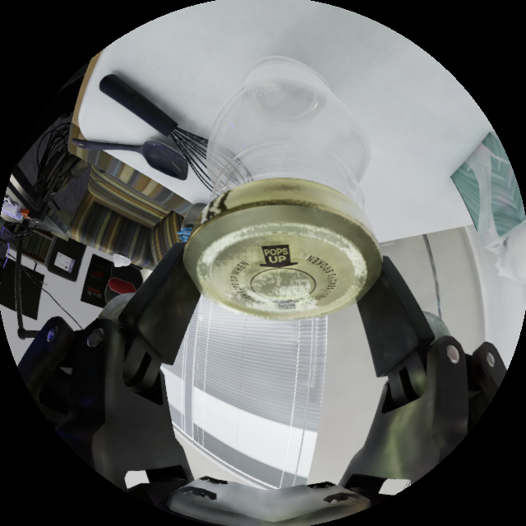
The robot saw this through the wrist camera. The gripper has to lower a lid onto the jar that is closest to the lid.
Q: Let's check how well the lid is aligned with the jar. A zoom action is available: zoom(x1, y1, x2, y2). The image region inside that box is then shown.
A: zoom(170, 120, 460, 410)
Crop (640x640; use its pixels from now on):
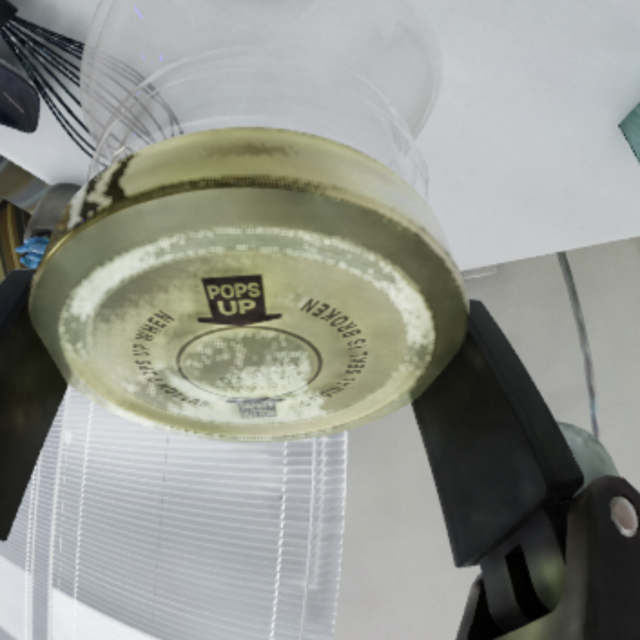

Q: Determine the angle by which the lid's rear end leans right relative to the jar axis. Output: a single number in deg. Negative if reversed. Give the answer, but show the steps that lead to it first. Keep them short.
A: Leading end at (248, 313)
10 mm back along its center line: (247, 366)
If it were straight, that would be at (246, 373)
The difference has a component of 0.8 px right
At about 6.6 px/mm, that's 0.8 / 6.6 = 0.1 mm
Its rear end leans asin(0.1 / 10) = 1° that way, so its leading end points left
Answer: 1

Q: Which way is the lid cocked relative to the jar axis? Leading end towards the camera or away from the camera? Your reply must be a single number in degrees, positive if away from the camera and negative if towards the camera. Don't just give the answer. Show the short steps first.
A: If it were straight, the lid would be seen about 69° from end-on
It's seen about 53° from end-on
Its rear end leans 69 - 53 = 16° towards the camera, so its leading end points away from the camera
Answer: 16

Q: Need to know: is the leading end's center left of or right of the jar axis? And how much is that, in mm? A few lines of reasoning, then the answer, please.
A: Leading end at (248, 313), jar at (257, 243)
Gap along the axis ≈ 13.1 mm
Pushed straight on, it lands at (249, 243)
Its miss has a component of 7.6 px left
Scale that way ≈ 5.7 px/mm
Offset = 7.6 / 5.7 = 1.3 mm
Answer: 1.3 mm left

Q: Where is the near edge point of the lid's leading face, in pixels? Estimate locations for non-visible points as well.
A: (246, 124)

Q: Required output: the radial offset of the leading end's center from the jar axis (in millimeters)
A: 1.3
